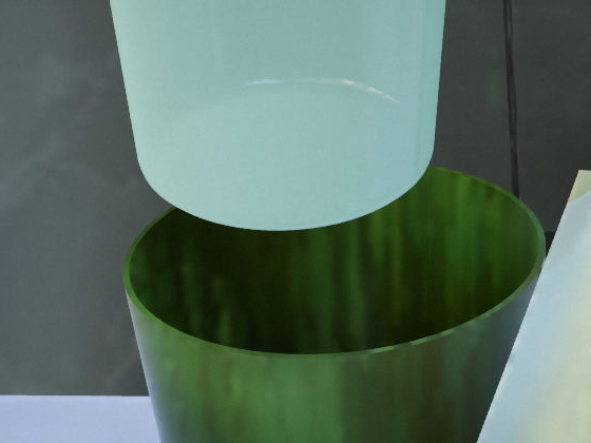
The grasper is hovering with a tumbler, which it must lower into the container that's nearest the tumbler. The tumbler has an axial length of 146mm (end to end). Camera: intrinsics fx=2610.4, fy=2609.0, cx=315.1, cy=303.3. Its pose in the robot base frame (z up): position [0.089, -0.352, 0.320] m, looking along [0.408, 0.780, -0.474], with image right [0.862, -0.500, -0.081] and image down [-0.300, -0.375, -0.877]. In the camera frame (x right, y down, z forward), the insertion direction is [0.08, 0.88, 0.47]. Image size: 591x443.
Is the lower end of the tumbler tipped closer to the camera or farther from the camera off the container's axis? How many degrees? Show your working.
Lower end at (286, 157)
30 mm back along its center line: (279, 9)
If it were straight, that would be at (271, 2)
The difference has a component of 6.6 px closer to the camera
At about 2.13 px/mm, that's 6.6 / 2.13 = 3.1 mm
Its top leans asin(3.1 / 30) = 6° that way, so its lower end points farther from the camera
Answer: 6° farther
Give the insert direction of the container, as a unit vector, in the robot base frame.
[0.00, 0.00, -1.00]
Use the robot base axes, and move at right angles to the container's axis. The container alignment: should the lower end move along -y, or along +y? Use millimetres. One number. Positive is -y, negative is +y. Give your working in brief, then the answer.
Move right ≈ 7.0 mm, along [0.89, -0.47, 0.00]
Move farther from the camera ≈ -2.9 mm, along [0.47, 0.89, 0.00]
y: 7.0 × -0.47 + -2.9 × 0.89 = -5.9 mm
Answer: 5.9
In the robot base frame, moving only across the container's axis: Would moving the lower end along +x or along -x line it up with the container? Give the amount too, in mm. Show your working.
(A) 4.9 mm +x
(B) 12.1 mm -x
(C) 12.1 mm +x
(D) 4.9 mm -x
Move right ≈ 7.0 mm, along [0.89, -0.47, 0.00]
Move farther from the camera ≈ -2.9 mm, along [0.47, 0.89, 0.00]
x: 7.0 × 0.89 + -2.9 × 0.47 = 4.9 mm
Answer: A
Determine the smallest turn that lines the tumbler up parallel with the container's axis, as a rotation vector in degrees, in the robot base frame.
[-6, 1, 0]
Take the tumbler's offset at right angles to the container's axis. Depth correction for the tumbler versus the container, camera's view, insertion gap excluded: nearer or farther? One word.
nearer
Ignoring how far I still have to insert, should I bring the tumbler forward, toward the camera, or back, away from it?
I should bring it forward.
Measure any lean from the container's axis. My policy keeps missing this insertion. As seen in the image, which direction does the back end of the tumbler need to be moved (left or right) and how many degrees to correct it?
Left, 2 degrees
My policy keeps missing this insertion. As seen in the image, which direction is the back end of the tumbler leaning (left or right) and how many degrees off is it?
Right, 2 degrees
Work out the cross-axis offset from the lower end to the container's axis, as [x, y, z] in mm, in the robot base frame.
[4.8, -5.9, 0.0]
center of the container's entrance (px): (333, 252)
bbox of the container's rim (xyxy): [129, 164, 537, 355]
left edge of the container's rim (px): (128, 271)
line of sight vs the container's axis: 63°
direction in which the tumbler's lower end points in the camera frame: [0.03, 0.83, 0.56]
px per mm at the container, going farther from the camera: 2.5
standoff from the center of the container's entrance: 18.7 mm
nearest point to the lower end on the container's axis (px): (325, 160)
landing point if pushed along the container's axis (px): (294, 249)
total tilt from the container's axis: 6°
